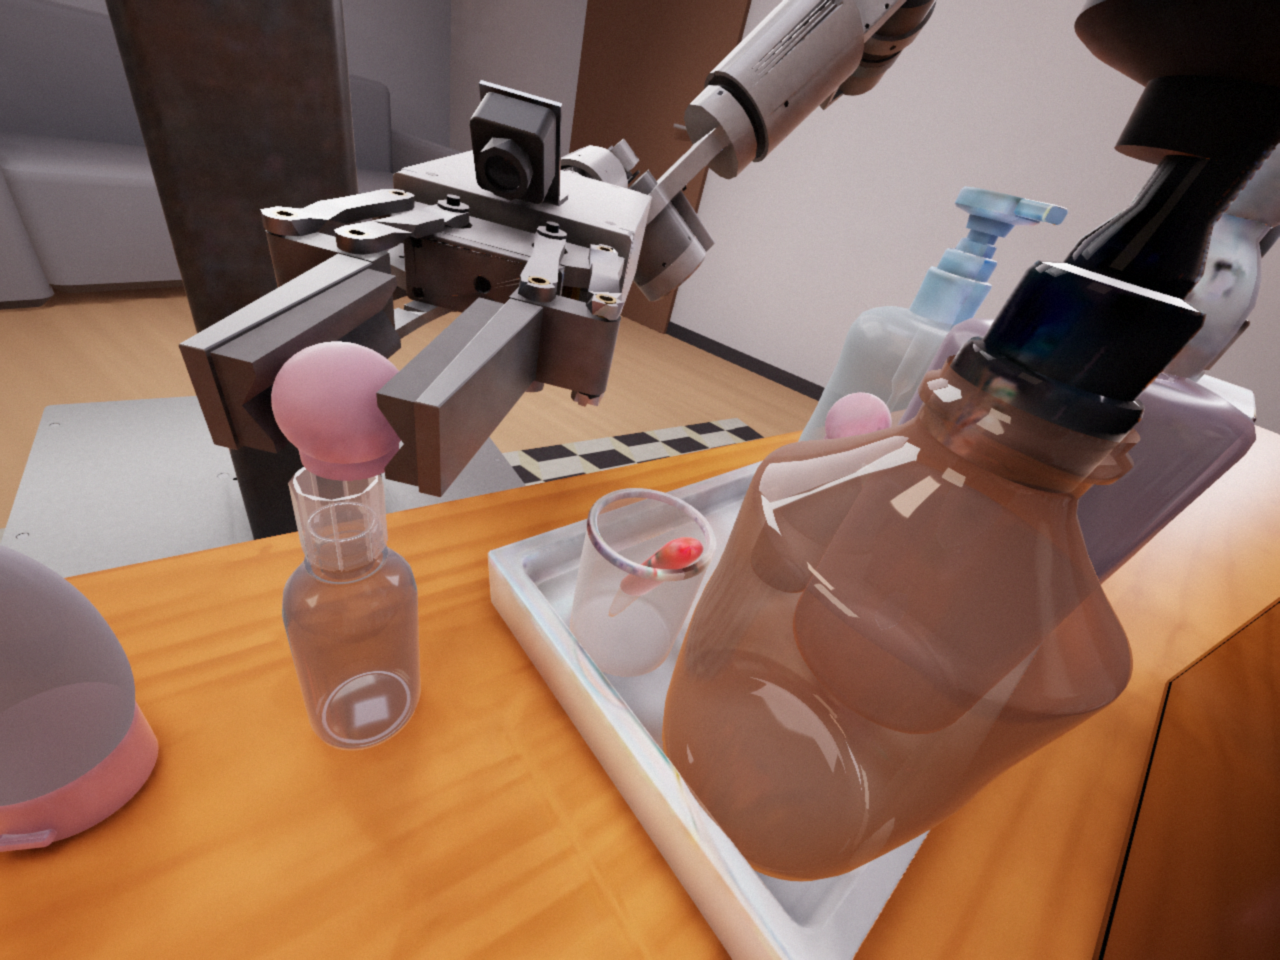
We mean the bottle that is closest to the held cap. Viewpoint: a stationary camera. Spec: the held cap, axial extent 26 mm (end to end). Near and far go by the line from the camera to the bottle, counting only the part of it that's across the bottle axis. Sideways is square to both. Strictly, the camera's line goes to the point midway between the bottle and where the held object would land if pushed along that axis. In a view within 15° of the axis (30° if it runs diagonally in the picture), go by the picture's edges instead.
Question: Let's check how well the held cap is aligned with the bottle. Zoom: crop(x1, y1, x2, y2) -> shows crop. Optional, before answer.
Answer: crop(230, 320, 470, 560)
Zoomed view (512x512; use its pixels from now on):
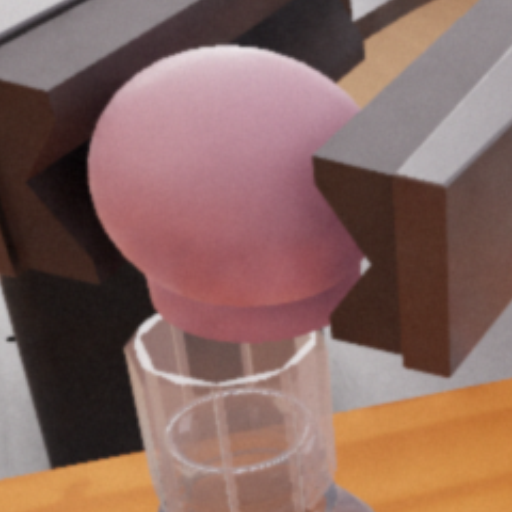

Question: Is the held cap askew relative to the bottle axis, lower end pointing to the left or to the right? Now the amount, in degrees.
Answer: 0°
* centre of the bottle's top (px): x=228, y=337
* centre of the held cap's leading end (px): x=260, y=288
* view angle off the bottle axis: 55°
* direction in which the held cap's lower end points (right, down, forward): [-0.23, 0.79, 0.57]
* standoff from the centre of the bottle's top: 6.2 mm
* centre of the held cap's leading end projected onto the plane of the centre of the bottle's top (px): x=265, y=336
